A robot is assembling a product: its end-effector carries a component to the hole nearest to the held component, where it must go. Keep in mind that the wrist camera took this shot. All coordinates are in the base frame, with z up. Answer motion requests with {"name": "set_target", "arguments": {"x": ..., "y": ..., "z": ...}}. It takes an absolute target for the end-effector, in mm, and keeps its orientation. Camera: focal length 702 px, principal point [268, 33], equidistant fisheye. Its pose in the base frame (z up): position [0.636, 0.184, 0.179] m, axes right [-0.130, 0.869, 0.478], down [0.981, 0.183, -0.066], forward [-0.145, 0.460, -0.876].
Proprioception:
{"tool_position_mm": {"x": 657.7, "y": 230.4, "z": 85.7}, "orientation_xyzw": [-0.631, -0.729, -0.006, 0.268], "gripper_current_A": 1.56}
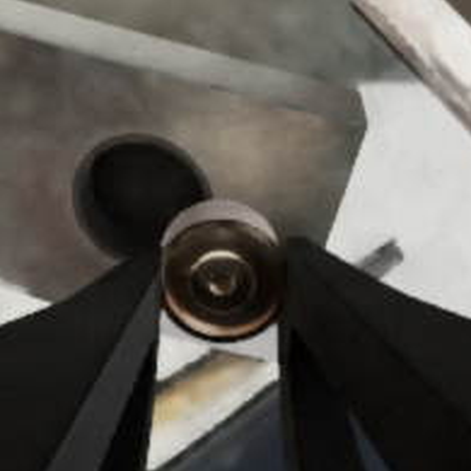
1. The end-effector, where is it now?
{"x": 657.7, "y": 230.4, "z": 85.7}
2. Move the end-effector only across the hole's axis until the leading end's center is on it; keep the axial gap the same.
{"name": "set_target", "arguments": {"x": 659.1, "y": 216.9, "z": 77.9}}
